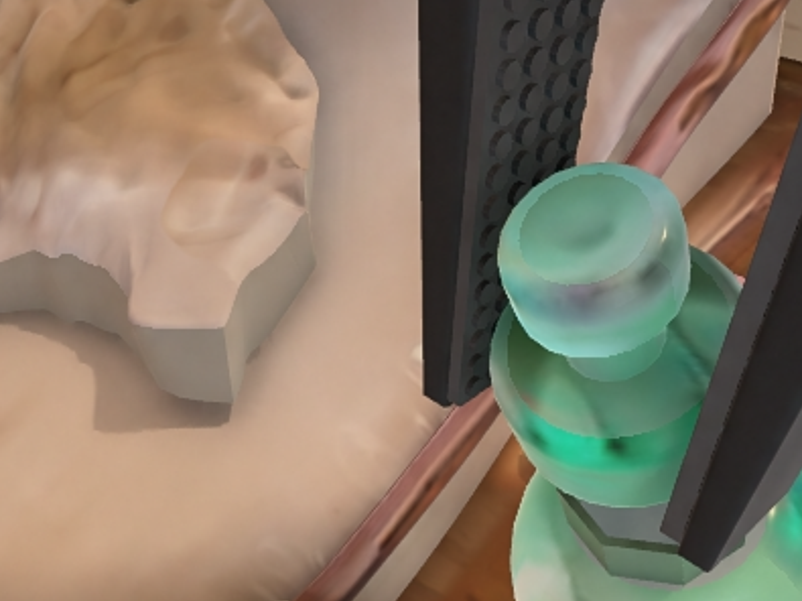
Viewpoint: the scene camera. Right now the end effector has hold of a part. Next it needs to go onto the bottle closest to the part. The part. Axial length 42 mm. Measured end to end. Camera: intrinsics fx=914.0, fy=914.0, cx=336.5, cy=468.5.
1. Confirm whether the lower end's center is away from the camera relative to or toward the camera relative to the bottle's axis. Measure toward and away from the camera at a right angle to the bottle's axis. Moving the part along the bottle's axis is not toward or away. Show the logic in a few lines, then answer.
Lower end at (630,398), bottle at (653,465)
Gap along the axis ≈ 6.1 mm
Pushed straight on, it lands at (633,417)
Its miss has a component of 50.4 px away from the camera
Scale that way ≈ 6.13 px/mm
Offset = 50.4 / 6.13 = 8.2 mm
Answer: Away
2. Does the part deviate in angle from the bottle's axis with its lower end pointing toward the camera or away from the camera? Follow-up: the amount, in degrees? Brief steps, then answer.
If it were straight, the part would be seen about 28° from end-on
It's seen about 26° from end-on
Its tail end leans 28 - 26 = 2° toward the camera, so its lower end points away from the camera
Answer: Away, 2°
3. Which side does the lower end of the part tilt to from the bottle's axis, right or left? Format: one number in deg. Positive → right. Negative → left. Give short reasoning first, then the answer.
Lower end at (630,398)
30 mm back along its center line: (600,288)
If it were straight, that would be at (613,276)
The difference has a component of 14.7 px left
At about 9.08 px/mm, that's 14.7 / 9.08 = 1.6 mm
Its tail end leans asin(1.6 / 30) = 3° that way, so its lower end points right
Answer: 3
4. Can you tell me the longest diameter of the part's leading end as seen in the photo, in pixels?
245 px
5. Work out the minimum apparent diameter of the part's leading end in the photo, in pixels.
209 px
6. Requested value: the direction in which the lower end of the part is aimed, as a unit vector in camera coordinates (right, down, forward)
[0.39, 0.36, 0.85]
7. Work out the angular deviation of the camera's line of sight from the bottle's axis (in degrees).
24°
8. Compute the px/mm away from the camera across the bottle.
6.3
